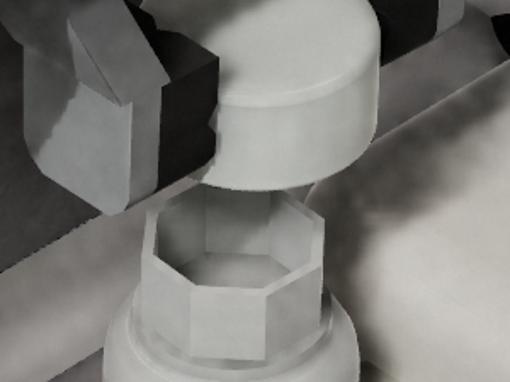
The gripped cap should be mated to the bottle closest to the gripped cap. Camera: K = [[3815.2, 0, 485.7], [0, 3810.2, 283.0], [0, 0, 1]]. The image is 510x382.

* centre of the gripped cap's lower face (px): (255, 117)
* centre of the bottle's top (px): (233, 237)
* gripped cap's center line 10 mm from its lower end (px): (256, 51)
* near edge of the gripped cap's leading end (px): (254, 192)
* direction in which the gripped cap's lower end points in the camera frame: [-0.05, 0.77, 0.63]
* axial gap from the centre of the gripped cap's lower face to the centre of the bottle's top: 22.9 mm
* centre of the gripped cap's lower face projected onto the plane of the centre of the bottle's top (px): (252, 263)
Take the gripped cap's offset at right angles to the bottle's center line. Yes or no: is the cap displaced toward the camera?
Yes
